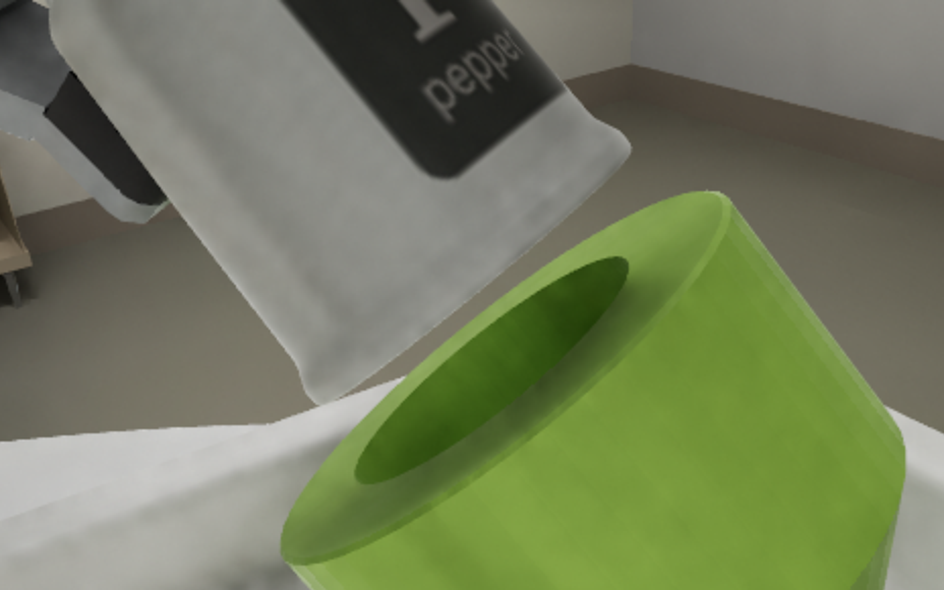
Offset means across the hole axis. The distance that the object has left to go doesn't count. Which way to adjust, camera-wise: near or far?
Far.
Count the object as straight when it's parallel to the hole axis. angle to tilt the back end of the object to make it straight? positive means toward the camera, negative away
+5°
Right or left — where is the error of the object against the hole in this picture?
Right
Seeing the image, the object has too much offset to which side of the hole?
The right
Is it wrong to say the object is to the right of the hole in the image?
No
